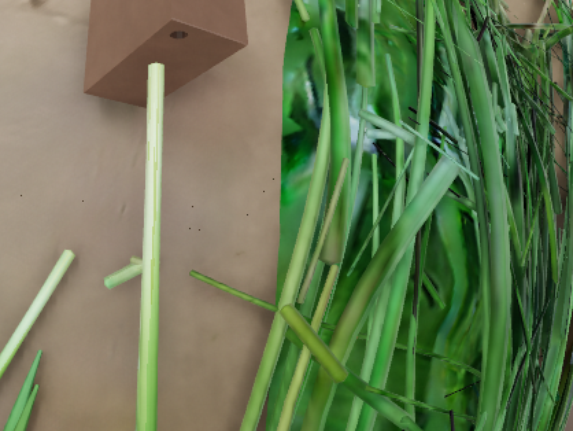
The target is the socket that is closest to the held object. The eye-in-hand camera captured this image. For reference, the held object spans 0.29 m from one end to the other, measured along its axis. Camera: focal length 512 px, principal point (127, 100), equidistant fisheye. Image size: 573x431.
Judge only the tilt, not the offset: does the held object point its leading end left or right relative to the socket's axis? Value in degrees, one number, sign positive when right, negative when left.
0
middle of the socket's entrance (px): (178, 34)
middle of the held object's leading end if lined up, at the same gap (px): (179, 63)
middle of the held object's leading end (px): (156, 62)
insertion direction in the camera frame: [0.04, -0.92, 0.39]
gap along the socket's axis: 10.0 mm
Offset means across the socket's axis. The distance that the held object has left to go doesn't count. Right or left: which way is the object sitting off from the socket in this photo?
left
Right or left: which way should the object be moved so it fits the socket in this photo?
right
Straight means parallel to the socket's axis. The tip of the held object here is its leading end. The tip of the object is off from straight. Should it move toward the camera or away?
away
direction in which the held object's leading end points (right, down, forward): [0.03, -0.96, 0.27]
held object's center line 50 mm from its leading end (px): (152, 229)
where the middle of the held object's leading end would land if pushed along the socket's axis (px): (156, 34)
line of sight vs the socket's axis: 60°
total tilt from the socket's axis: 7°
